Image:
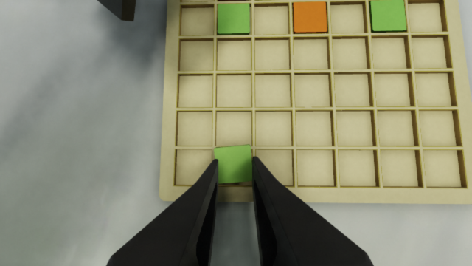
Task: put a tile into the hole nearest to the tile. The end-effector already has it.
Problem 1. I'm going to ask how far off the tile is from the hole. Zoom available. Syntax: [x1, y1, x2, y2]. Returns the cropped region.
[180, 120, 280, 220]
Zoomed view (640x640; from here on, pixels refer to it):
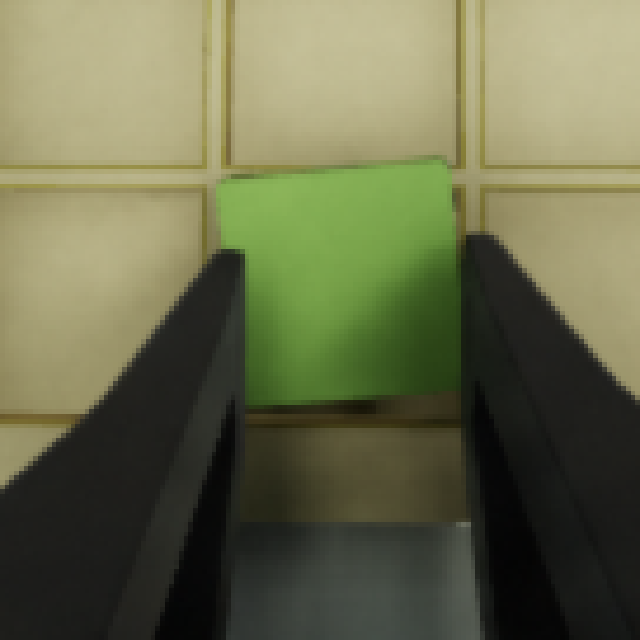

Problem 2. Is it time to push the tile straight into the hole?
Not yet. Swing the tile's back end 10.4° toward the top of the picture, pivoting on its leading end. Twist it 5.5° clockwise, as seen from its back end. Shift the tile 3 mm toward the bottom of the picture. Then guide it straight in.
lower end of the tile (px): (345,276)
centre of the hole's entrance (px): (342,305)
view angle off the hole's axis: 6.4°
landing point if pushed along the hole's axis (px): (346,274)
